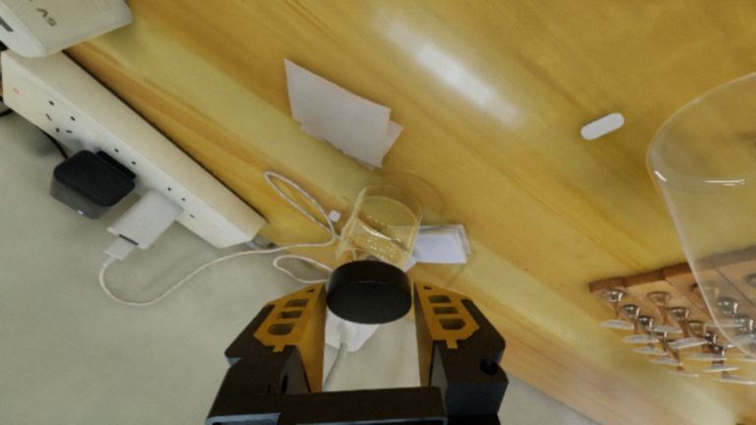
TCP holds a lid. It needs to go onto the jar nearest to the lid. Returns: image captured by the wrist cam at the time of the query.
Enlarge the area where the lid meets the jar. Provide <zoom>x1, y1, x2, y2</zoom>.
<zoom>270, 200, 440, 370</zoom>
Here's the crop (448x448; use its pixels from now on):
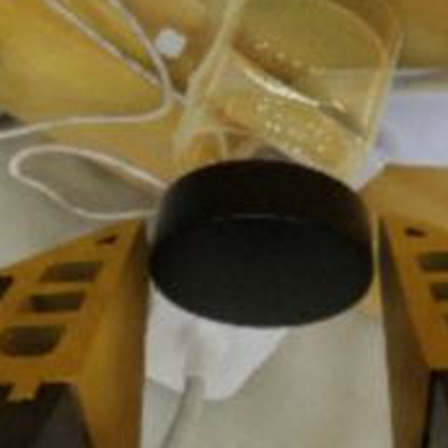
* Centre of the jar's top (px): [257, 180]
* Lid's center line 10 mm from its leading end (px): [262, 262]
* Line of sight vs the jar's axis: 63.9 degrees

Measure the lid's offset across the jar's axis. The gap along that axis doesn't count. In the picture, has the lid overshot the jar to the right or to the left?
It has overshot to the right.
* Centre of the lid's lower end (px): [263, 222]

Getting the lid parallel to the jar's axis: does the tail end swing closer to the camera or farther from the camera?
Farther

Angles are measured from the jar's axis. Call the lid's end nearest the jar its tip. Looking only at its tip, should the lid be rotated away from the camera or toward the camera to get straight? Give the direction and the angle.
Toward the camera, 9.5°
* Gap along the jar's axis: 11.6 mm

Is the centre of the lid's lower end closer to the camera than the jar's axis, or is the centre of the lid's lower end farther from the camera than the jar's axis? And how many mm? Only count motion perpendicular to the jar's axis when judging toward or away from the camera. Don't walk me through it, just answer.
Closer, 4.8 mm

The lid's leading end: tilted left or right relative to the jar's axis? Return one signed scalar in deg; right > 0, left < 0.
-14.6

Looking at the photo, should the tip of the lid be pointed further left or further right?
It should be pointed further right.
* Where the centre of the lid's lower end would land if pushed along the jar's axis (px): [279, 178]
